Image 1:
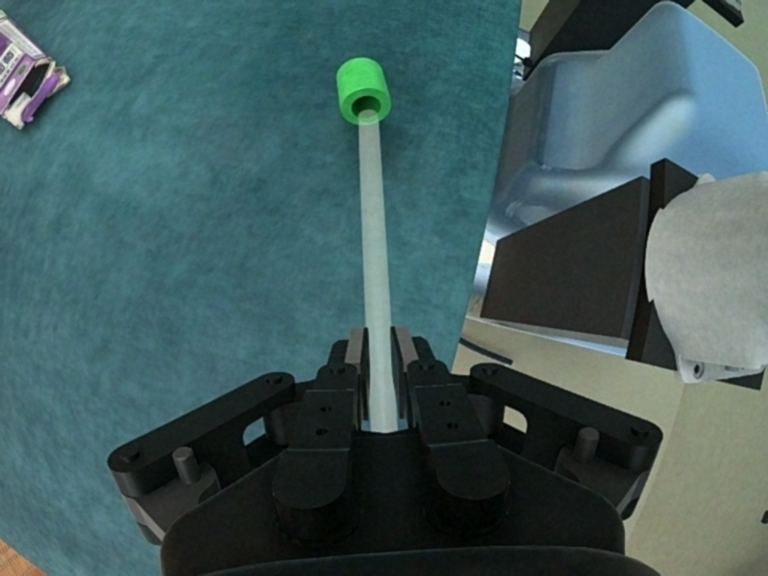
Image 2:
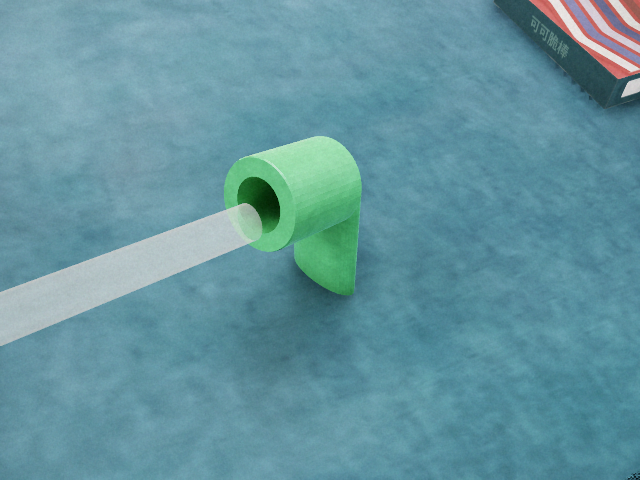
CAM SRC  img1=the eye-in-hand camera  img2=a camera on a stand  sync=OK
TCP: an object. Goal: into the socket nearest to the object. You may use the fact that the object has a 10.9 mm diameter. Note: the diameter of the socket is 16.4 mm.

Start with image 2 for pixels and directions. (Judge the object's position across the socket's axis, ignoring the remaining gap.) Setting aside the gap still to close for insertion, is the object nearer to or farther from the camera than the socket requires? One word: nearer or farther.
farther

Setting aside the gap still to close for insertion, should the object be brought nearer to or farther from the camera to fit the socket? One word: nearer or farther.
nearer

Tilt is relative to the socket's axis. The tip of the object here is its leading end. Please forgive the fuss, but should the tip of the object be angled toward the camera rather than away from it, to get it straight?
No

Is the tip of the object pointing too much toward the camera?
Yes

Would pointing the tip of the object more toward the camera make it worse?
Yes

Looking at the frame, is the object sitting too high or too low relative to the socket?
Too low
